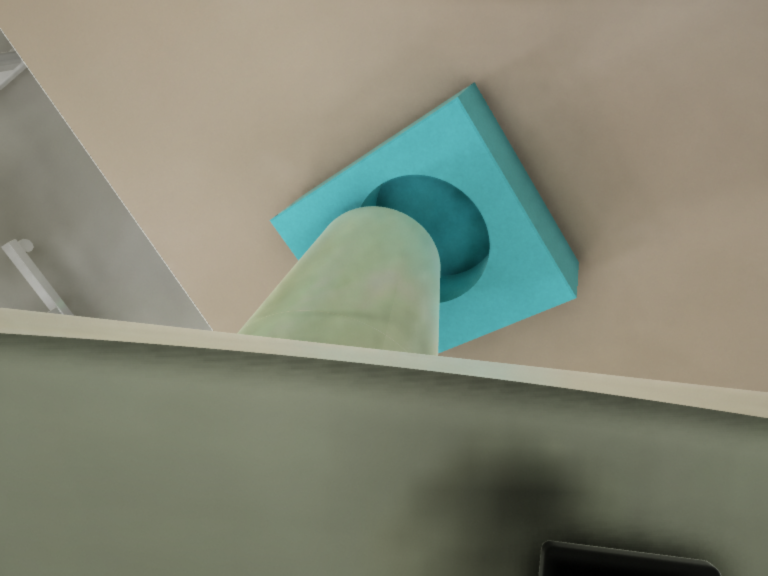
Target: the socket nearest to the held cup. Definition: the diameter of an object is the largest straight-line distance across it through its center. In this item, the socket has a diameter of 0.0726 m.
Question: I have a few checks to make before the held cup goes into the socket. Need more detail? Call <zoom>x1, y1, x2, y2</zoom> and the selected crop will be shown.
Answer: <zoom>260, 100, 570, 410</zoom>
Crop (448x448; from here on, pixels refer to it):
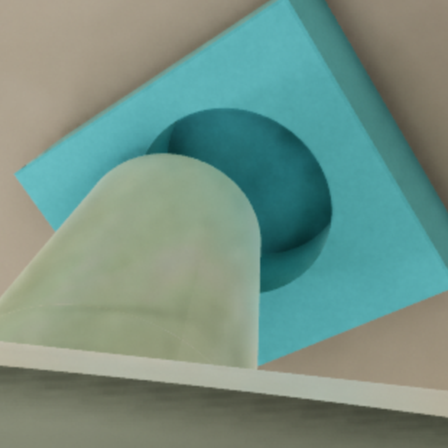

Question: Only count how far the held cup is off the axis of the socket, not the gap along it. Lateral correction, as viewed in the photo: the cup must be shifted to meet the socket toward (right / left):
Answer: Right

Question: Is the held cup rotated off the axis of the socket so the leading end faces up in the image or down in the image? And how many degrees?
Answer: up, 2°

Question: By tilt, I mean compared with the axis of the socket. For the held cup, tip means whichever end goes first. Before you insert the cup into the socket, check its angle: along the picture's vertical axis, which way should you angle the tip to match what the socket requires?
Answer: Down

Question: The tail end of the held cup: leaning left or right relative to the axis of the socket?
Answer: right

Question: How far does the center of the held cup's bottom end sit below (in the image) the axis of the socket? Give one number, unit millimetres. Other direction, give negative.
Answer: 9.3

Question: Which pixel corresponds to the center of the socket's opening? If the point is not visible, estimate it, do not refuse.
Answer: (231, 206)

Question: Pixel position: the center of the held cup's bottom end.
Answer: (171, 235)

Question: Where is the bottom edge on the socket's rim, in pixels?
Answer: (228, 293)

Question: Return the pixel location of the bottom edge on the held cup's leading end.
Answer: (172, 310)

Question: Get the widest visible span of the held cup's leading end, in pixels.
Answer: 178 px

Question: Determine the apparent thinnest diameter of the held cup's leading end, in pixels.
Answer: 154 px

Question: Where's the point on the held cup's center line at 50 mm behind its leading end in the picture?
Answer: (142, 309)

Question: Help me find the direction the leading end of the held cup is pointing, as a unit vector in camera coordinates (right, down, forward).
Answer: [0.17, -0.50, 0.85]

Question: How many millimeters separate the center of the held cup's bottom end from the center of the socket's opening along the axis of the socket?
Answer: 11.6 mm

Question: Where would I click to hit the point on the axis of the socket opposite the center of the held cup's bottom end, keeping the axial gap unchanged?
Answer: (222, 219)

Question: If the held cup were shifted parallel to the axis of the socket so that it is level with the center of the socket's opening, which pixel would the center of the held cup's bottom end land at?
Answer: (181, 222)

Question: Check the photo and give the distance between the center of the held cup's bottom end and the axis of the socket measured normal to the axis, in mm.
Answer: 21.1 mm
